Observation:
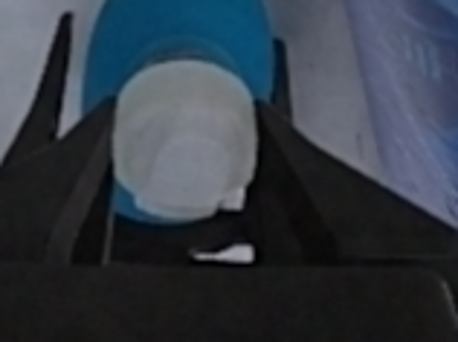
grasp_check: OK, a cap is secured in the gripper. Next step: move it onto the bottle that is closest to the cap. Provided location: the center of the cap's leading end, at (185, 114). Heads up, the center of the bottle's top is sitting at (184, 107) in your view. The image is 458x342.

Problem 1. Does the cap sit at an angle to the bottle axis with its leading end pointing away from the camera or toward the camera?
Toward
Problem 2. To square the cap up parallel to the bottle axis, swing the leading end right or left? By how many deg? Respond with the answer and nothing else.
Left, 8°
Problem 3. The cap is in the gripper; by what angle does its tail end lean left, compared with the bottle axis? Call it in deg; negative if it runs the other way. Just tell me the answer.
+8
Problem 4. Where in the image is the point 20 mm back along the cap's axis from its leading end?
(184, 179)
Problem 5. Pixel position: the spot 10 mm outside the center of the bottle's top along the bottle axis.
(186, 119)
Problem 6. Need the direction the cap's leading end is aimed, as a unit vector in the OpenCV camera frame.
[-0.04, -0.64, 0.77]
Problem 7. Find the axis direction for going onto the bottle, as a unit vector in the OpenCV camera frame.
[-0.11, -0.23, 0.97]
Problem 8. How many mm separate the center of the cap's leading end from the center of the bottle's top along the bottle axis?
Can't tell exactly from this far: about 0 to 15 mm. A closer look would help.
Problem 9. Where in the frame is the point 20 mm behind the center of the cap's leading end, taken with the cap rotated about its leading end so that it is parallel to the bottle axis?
(190, 141)
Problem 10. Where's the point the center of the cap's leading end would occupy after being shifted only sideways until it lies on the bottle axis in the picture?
(185, 116)
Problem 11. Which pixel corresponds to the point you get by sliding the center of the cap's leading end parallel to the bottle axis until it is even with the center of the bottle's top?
(183, 106)
